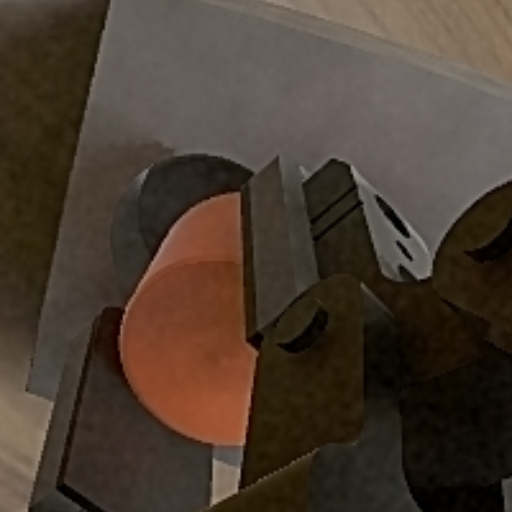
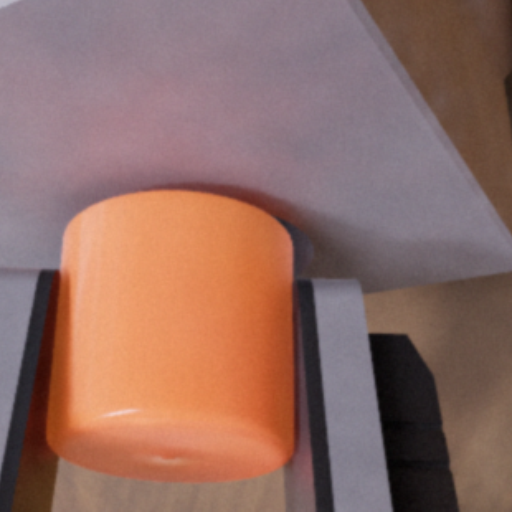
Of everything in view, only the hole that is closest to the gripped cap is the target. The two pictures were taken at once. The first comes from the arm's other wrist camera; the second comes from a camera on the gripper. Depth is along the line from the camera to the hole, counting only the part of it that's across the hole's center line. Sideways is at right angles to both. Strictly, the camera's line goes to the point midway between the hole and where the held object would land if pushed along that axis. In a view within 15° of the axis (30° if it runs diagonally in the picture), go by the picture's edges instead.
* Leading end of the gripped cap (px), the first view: [248, 281]
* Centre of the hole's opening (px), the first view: [201, 247]
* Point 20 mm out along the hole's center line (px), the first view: [168, 295]
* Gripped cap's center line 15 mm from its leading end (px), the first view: [233, 324]
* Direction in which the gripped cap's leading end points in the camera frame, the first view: [0.22, -0.44, 0.87]
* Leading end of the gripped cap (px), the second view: [177, 247]
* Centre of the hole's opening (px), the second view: [201, 253]
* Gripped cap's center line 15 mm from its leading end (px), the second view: [172, 367]
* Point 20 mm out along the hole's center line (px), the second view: [196, 407]
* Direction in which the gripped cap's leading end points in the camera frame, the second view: [0.06, -0.87, 0.49]
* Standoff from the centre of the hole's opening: 2.9 mm
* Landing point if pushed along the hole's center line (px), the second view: [178, 225]
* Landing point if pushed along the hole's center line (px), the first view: [251, 274]
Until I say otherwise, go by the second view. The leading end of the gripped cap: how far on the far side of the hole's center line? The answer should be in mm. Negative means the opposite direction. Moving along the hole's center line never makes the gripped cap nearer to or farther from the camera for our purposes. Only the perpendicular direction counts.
-8.0
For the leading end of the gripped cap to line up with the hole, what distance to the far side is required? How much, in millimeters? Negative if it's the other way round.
+8.0
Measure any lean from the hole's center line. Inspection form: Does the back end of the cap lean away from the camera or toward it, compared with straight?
The back end leans 3° toward the camera.
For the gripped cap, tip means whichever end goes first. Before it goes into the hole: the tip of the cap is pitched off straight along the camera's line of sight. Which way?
Away from the lens
